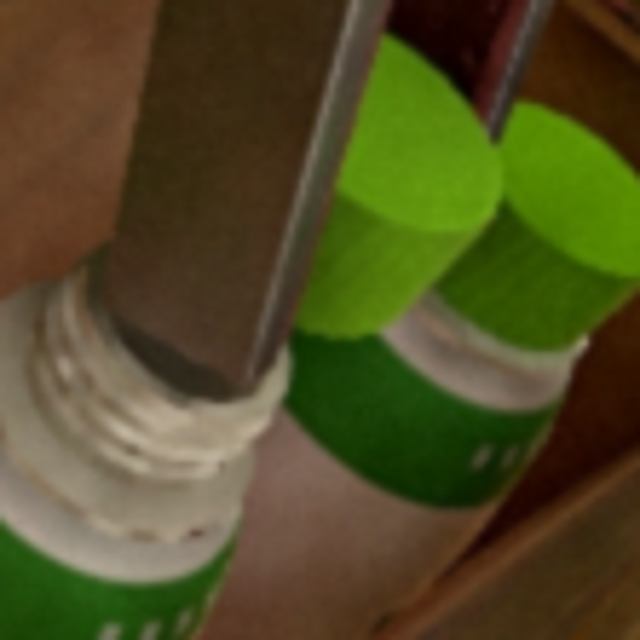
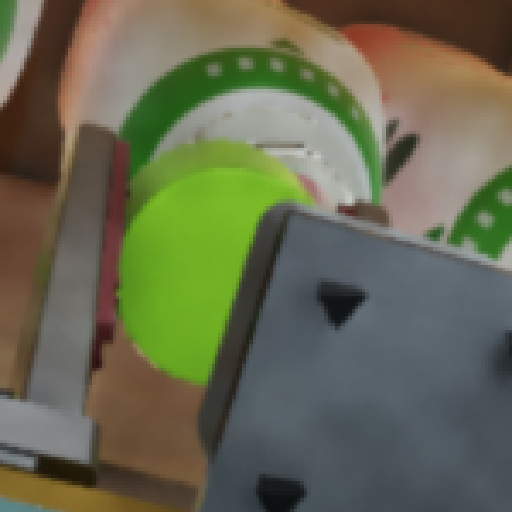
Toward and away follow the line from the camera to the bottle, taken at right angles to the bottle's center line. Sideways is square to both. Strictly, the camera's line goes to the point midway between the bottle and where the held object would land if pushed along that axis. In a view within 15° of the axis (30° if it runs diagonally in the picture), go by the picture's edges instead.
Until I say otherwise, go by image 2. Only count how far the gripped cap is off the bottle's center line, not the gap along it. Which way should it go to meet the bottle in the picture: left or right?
Right
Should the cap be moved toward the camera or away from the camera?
away from the camera
